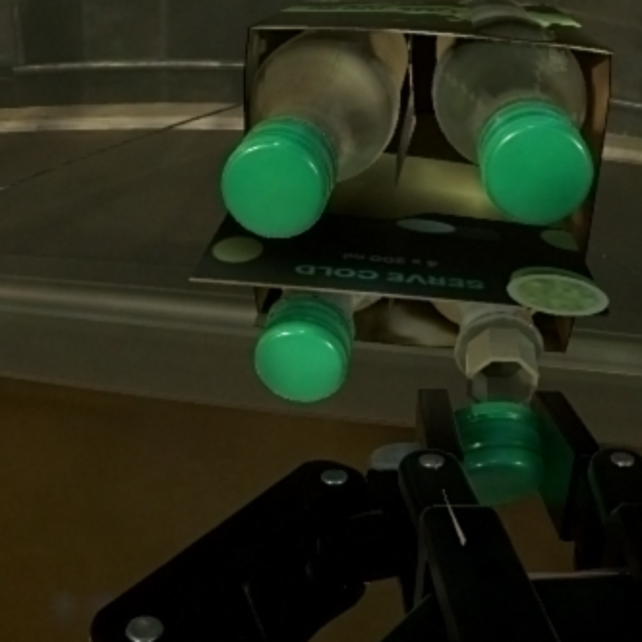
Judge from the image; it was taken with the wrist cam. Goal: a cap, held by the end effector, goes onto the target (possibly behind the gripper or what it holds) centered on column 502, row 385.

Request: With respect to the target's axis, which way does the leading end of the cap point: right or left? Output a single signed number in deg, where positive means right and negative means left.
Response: -2
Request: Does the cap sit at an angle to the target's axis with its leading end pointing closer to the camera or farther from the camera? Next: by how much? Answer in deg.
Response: closer, 19°
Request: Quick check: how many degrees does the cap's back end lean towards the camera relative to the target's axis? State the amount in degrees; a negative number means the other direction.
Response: -19
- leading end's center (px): [488, 425]
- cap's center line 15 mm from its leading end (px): [493, 479]
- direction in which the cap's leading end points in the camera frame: [0.00, -0.81, 0.58]
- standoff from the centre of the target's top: 15.7 mm
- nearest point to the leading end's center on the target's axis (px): [505, 424]
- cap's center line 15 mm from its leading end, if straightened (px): [490, 468]
